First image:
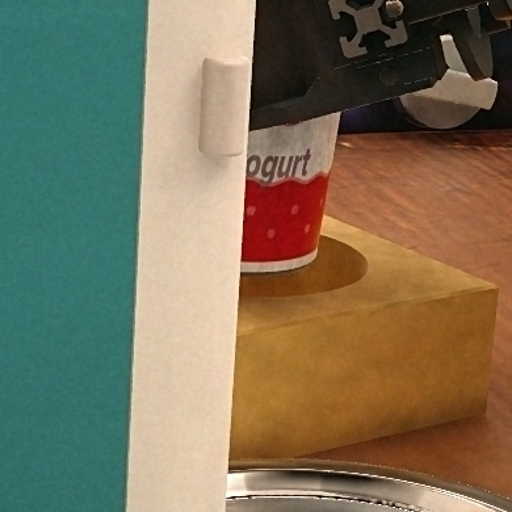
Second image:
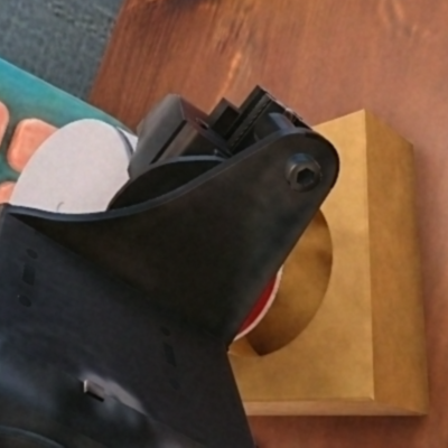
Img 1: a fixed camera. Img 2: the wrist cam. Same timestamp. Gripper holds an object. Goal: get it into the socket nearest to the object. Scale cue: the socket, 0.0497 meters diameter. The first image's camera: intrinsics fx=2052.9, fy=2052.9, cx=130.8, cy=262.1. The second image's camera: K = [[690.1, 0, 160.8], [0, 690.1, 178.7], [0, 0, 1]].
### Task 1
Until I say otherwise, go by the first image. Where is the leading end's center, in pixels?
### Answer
(204, 242)
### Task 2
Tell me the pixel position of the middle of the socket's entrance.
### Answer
(243, 257)
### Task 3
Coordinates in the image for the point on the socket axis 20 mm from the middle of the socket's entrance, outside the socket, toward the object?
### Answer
(249, 159)
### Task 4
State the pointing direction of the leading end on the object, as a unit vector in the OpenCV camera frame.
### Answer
[-0.13, 0.95, 0.29]
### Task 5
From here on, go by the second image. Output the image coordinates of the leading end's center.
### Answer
(220, 268)
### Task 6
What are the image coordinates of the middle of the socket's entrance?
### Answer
(256, 267)
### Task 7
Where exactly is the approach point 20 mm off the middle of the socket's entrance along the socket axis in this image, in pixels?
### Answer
(208, 247)
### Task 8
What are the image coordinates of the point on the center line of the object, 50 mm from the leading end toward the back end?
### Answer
(92, 220)
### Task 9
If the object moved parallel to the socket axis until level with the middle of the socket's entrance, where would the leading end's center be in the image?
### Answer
(230, 272)
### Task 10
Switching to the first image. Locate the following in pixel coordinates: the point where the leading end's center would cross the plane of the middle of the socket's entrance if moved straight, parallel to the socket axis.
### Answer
(202, 263)
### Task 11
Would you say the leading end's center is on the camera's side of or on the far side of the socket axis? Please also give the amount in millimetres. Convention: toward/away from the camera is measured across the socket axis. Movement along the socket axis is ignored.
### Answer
camera's side, 5.9 mm
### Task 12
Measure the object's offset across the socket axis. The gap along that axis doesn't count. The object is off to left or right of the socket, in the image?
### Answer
Left
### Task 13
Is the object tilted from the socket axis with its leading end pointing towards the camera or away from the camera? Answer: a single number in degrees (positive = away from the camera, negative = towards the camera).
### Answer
-1
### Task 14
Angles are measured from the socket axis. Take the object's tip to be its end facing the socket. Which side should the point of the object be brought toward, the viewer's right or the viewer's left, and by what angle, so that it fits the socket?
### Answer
The viewer's right, 5°
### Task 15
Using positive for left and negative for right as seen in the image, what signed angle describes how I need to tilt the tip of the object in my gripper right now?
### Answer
-5°
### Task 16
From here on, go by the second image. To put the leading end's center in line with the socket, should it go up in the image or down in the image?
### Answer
up
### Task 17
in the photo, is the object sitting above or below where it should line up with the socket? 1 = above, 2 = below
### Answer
2
